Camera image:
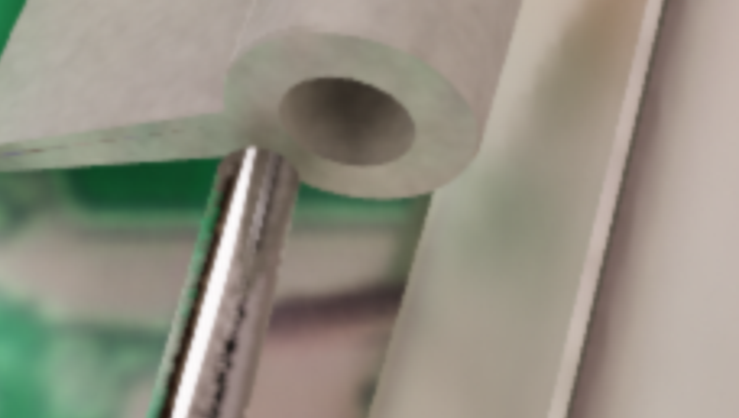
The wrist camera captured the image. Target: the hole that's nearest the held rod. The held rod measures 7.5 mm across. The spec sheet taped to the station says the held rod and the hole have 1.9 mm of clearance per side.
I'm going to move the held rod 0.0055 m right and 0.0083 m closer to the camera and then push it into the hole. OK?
No. Tilt the held rod's back end 4 degrees left and 14 degrees farther from the camera, pivoting on its leading end. Then make that move, and slide it straight in.
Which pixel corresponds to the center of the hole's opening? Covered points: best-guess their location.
[345, 124]
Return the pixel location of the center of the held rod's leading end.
[257, 179]
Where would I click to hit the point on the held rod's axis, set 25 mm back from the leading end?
[199, 408]
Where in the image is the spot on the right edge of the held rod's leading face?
[298, 190]
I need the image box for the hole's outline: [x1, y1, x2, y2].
[279, 77, 415, 166]
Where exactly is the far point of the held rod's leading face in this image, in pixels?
[249, 208]
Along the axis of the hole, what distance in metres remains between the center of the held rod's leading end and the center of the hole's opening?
0.0025 m
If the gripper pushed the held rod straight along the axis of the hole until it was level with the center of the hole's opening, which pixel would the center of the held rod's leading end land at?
[266, 157]
